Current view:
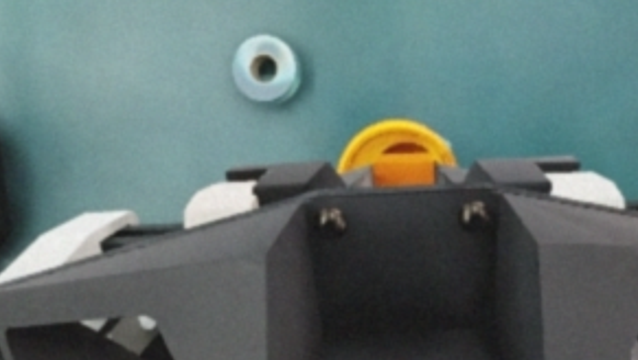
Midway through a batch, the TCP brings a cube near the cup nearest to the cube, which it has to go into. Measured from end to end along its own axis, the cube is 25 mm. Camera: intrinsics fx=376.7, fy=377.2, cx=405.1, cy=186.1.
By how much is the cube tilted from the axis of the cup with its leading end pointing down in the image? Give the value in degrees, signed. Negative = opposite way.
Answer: -8

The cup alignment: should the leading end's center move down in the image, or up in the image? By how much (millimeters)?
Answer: down, 2.1 mm

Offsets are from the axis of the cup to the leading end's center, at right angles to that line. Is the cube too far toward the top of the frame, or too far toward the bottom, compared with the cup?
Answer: Too far toward the top

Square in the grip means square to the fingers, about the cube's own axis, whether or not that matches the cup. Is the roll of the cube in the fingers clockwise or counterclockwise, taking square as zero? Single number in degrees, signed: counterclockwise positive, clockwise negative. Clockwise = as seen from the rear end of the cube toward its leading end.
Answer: 0

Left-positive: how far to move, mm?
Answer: 4.6 mm

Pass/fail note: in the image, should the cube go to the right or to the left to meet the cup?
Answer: To the left
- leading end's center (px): [405, 179]
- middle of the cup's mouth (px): [396, 183]
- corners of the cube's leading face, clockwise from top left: [378, 154], [431, 152], [432, 203], [381, 205]
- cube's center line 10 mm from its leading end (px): [405, 183]
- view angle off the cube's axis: 11°

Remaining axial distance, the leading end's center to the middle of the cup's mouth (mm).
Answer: Unclear from nearly end-on: probably 0 to 16 mm. A look from the side would settle it.
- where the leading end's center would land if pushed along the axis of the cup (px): [406, 179]
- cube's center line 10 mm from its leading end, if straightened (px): [403, 180]
